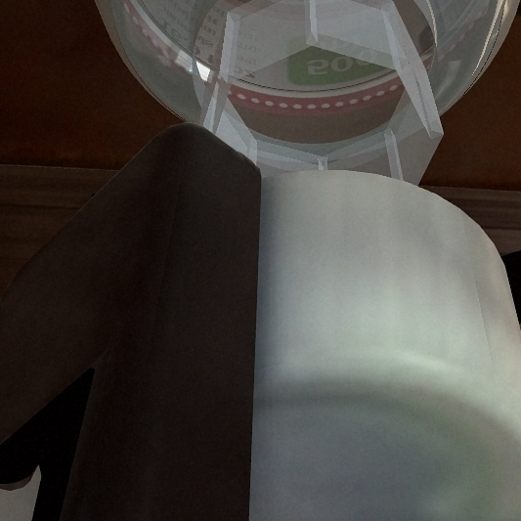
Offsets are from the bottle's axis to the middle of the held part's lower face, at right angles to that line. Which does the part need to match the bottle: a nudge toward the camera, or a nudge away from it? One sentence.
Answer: It needs a nudge toward the camera.
